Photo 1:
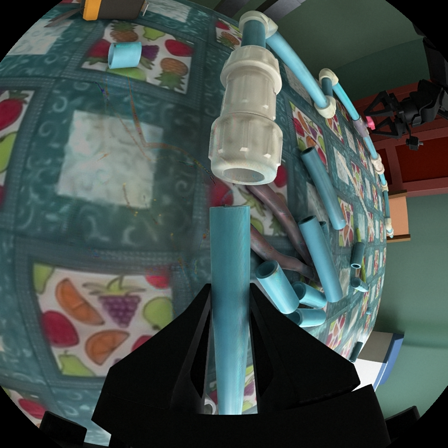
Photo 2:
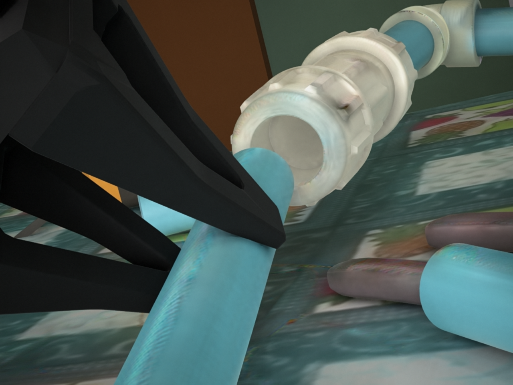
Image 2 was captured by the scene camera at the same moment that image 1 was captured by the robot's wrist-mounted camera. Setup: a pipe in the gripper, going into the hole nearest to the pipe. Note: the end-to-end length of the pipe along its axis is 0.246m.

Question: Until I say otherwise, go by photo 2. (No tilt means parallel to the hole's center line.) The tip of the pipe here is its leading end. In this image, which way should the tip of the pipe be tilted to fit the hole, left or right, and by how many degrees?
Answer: Right, 12 degrees
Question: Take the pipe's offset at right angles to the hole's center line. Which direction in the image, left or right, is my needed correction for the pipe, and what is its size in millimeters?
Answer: Right, 3.2 mm
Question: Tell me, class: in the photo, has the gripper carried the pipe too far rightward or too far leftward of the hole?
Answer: It has carried it too far leftward.
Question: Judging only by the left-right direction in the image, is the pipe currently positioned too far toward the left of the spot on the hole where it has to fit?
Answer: Yes
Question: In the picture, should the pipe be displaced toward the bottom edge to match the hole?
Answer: No
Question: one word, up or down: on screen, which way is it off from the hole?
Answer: down
